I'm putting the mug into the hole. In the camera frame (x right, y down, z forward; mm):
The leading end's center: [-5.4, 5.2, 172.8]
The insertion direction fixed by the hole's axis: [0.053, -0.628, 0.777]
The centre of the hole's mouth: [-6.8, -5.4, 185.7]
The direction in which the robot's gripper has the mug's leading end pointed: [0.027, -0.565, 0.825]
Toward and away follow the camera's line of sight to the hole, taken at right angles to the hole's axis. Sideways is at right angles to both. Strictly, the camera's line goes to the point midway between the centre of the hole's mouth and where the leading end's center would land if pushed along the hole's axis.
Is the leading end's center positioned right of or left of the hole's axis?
right

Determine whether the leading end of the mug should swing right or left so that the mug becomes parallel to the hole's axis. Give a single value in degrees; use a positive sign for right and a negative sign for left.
+1

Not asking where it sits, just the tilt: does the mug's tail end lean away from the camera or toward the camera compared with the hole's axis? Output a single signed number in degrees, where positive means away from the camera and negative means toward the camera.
-5
